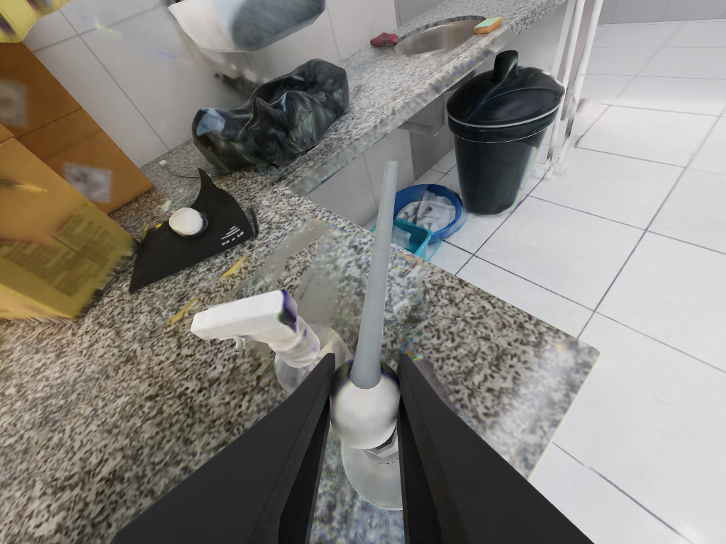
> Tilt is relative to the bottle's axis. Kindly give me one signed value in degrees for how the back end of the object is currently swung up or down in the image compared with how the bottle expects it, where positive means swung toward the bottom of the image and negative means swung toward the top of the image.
-18°
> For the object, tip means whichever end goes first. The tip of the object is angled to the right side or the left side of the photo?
It is angled to the left side.
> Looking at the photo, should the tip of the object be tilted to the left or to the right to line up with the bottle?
To the right.
